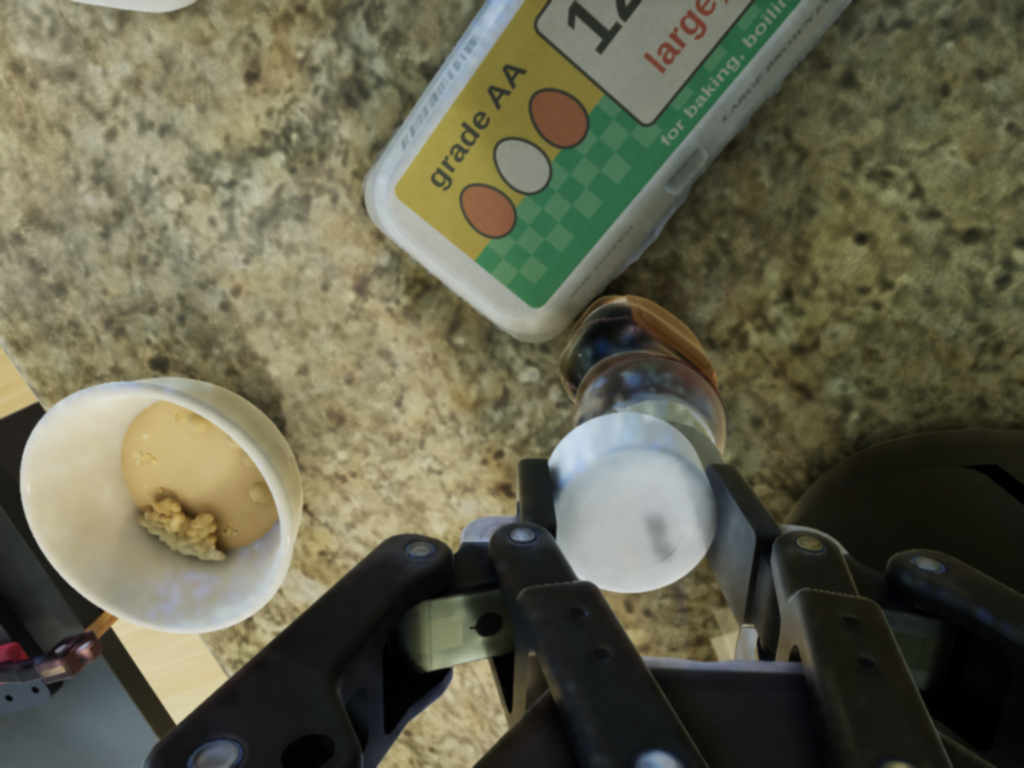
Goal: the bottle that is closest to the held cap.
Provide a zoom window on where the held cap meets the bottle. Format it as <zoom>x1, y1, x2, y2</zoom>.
<zoom>410, 210, 760, 560</zoom>
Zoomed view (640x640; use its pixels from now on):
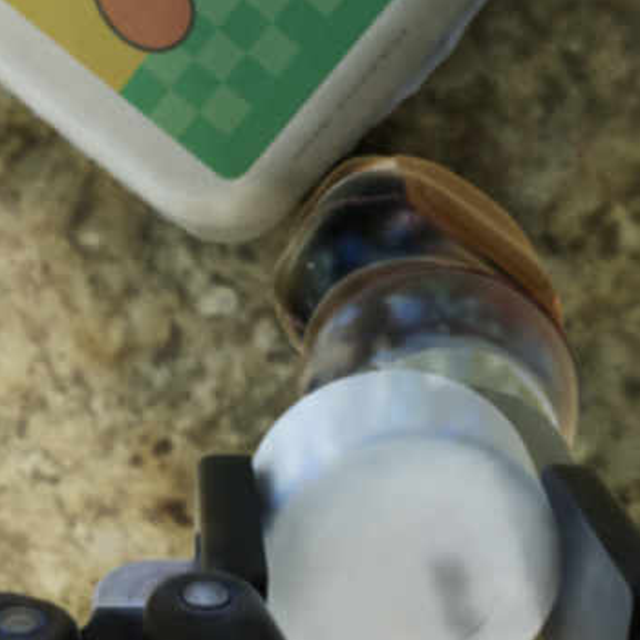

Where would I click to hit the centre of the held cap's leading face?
[388, 504]

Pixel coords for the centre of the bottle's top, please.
[458, 492]

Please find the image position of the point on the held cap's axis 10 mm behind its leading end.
[398, 539]

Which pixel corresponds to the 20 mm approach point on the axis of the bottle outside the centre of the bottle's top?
[474, 558]

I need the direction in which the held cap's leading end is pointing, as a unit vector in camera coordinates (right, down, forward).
[0.03, -0.31, 0.95]

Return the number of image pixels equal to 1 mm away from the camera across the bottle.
5.8

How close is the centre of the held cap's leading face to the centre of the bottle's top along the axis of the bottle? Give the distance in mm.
15.9 mm

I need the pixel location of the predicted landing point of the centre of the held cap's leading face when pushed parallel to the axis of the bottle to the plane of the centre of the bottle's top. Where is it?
[382, 456]

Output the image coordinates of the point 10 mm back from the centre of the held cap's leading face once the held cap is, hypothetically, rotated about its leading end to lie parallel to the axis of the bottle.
[392, 539]

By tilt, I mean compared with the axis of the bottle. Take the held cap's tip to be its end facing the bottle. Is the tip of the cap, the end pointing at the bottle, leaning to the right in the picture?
No

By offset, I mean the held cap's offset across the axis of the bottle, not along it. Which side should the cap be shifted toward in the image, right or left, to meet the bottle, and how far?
Right, 10.3 mm

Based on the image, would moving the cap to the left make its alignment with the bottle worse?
Yes

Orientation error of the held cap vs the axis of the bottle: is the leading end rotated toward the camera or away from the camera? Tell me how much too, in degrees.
0°

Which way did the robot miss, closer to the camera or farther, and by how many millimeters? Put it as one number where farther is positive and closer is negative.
-7.9 mm

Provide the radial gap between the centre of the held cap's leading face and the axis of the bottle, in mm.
13.0
